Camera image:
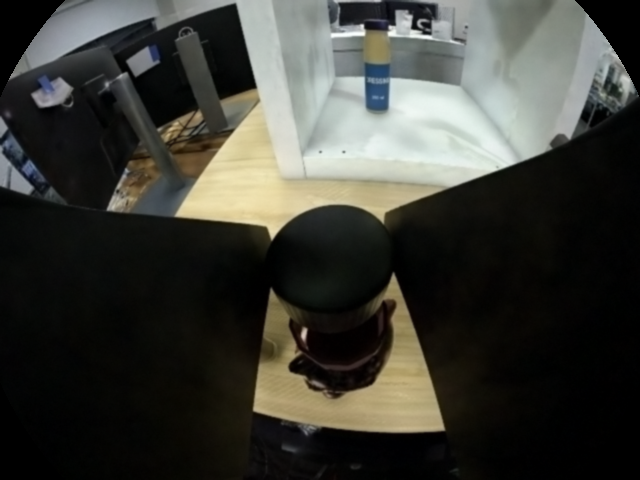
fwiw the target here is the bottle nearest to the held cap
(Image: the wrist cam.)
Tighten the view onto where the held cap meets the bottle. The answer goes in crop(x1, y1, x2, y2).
crop(250, 160, 470, 380)
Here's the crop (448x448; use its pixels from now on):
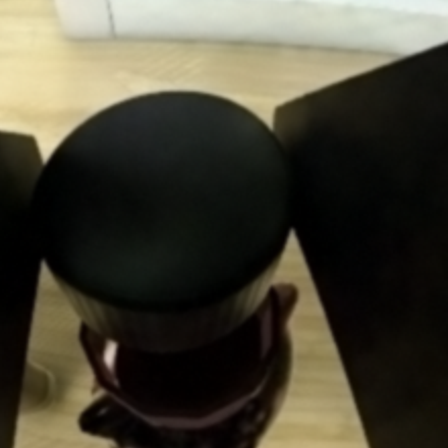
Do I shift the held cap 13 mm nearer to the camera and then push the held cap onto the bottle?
Yes. It's already straight, so go ahead.
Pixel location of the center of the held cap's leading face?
[167, 243]
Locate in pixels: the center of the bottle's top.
[179, 318]
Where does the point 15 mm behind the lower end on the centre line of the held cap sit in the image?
[161, 198]
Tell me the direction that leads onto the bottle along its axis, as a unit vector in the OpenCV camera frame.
[0.11, 0.59, 0.80]
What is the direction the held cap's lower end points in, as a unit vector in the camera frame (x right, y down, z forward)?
[0.10, 0.57, 0.81]
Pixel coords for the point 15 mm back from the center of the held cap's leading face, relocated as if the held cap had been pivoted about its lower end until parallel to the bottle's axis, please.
[160, 196]
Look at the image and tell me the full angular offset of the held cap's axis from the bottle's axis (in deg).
1
